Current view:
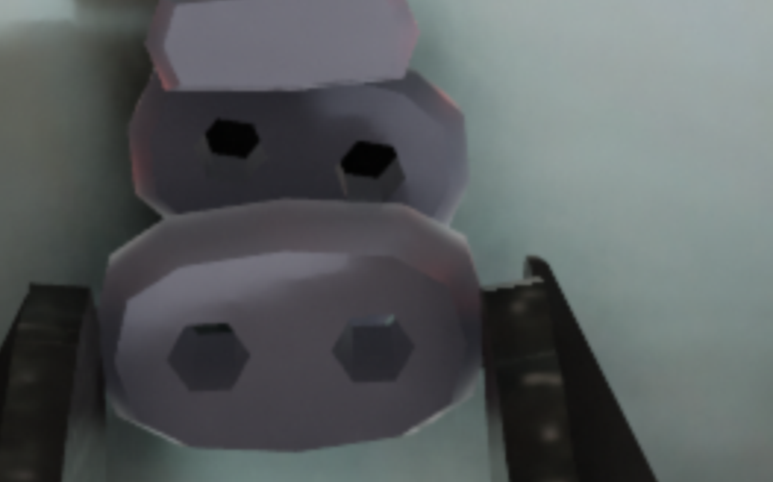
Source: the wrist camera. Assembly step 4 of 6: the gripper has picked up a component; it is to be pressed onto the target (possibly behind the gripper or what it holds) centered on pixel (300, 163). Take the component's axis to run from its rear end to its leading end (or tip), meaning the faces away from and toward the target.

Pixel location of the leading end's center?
[292, 297]
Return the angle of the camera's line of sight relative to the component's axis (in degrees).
25
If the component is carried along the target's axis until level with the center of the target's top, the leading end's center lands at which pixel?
[292, 245]
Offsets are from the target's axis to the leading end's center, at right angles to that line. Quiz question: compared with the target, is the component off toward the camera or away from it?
Away from it
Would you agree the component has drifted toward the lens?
No
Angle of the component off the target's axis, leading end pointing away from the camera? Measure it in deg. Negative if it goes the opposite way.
-7
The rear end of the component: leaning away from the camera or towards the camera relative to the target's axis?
Away
